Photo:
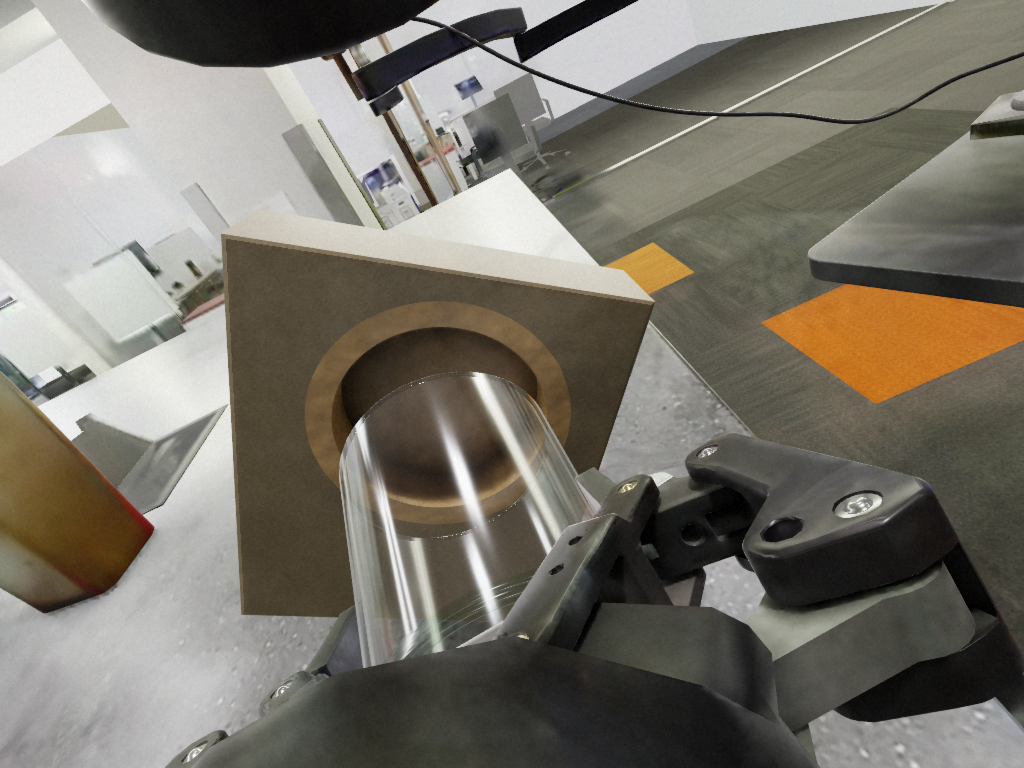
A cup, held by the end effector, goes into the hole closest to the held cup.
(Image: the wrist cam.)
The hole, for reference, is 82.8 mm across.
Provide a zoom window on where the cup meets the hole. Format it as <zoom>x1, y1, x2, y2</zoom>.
<zoom>260, 230, 740, 710</zoom>
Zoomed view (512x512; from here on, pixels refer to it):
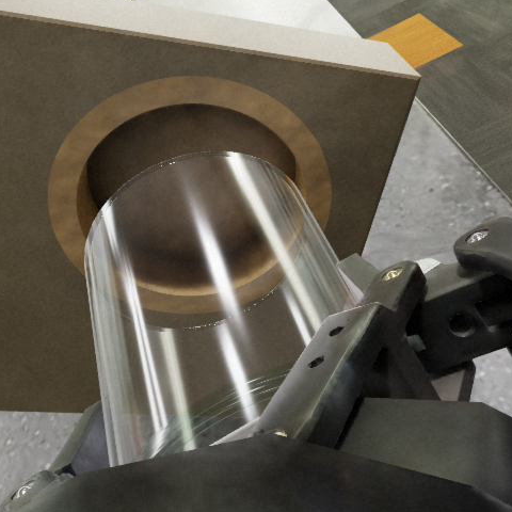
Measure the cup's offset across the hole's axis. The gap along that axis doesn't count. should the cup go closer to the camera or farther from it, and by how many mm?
closer to the camera, 10.8 mm
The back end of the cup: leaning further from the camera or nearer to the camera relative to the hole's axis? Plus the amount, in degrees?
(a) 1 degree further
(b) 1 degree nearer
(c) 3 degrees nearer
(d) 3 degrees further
d
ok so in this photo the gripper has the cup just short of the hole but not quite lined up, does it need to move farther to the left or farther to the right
farther to the left
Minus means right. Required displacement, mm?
2.4 mm
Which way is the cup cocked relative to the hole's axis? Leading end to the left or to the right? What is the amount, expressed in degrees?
left, 11 degrees
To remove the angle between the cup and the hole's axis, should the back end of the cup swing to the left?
yes
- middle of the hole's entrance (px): [194, 208]
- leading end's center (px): [201, 247]
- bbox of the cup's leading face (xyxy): [84, 149, 306, 329]
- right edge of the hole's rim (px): [306, 205]
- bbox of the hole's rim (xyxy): [76, 104, 305, 295]
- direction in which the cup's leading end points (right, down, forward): [-0.31, -0.51, 0.80]
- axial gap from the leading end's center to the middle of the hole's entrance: 8.9 mm
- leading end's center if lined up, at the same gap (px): [194, 222]
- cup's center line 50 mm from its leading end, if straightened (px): [204, 353]
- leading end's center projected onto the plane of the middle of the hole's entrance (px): [201, 232]
